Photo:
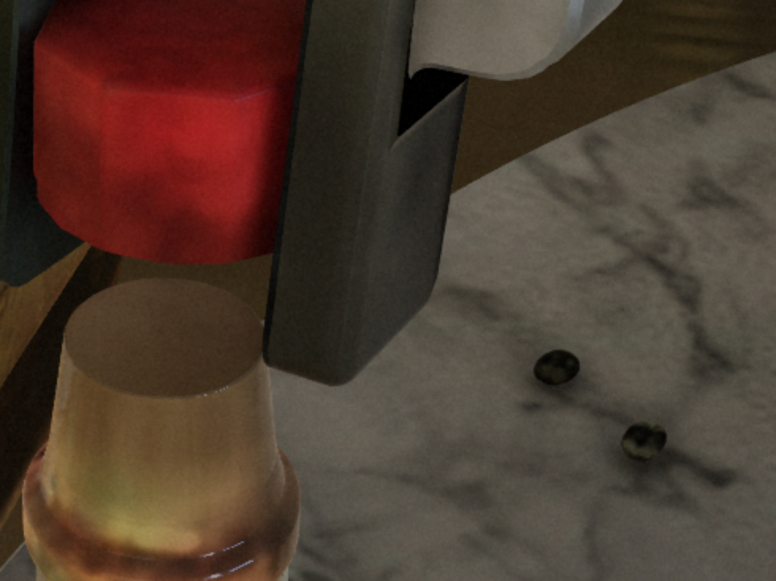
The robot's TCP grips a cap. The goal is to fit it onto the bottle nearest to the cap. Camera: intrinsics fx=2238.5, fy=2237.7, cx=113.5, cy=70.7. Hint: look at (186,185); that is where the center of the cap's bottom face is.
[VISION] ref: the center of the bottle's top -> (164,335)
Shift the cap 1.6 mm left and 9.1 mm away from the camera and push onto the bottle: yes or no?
No. Swing the cap's tail end 3° toward the camera, pivoting on its leading end. Then make that move, and push it straight on.

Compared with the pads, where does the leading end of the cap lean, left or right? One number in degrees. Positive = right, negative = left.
0

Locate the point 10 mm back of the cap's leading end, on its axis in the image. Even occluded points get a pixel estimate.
(191,75)

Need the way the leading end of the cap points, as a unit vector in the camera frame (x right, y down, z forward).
[-0.02, 0.89, 0.45]

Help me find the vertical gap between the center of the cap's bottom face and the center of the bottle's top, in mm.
21.9 mm

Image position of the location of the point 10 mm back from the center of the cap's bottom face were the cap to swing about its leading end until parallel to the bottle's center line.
(188,79)

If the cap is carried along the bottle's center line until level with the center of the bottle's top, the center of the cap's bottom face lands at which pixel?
(182,399)
